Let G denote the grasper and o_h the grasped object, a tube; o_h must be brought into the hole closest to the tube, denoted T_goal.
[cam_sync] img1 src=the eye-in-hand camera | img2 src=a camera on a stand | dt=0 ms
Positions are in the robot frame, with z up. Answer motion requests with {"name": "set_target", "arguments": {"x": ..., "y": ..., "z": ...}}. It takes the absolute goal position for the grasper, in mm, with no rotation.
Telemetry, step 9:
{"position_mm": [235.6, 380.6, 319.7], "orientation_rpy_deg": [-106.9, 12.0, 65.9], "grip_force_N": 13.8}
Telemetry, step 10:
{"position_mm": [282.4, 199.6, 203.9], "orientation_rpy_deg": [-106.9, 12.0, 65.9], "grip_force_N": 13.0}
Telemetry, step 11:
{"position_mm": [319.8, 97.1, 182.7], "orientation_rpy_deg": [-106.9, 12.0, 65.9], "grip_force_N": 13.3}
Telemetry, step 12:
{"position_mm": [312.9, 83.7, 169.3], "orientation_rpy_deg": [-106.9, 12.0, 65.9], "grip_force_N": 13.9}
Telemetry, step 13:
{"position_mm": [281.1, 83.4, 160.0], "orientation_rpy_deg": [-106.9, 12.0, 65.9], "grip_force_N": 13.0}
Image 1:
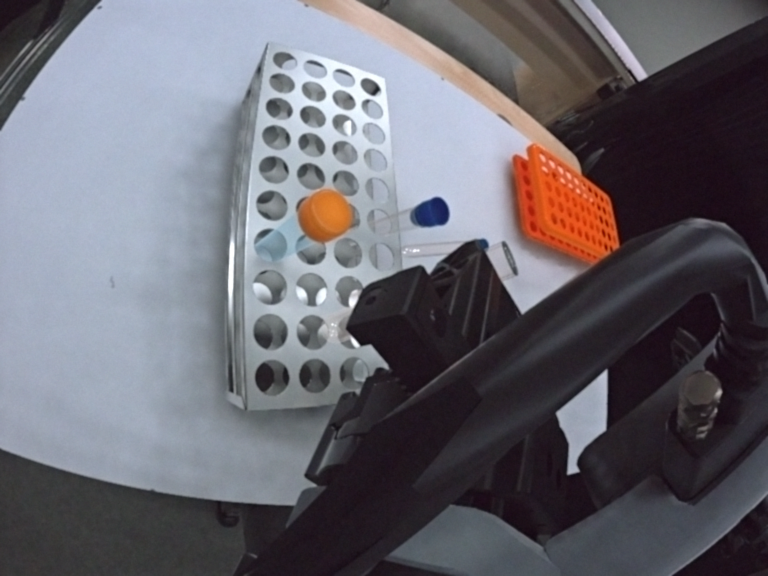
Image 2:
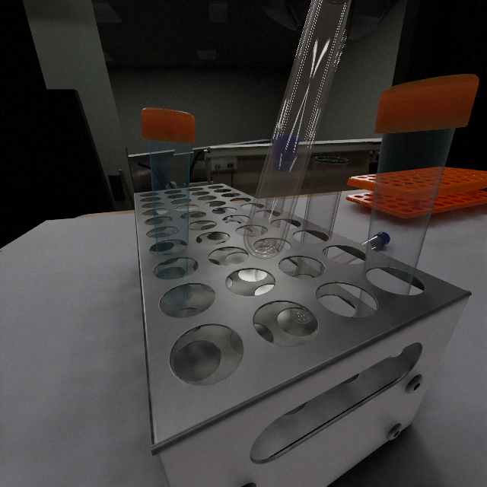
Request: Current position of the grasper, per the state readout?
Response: [281.1, 83.4, 160.0]
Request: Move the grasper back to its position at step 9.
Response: {"name": "set_target", "arguments": {"x": 235.6, "y": 380.6, "z": 319.7}}
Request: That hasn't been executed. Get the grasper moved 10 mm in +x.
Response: {"name": "set_target", "arguments": {"x": 291.1, "y": 83.4, "z": 160.0}}
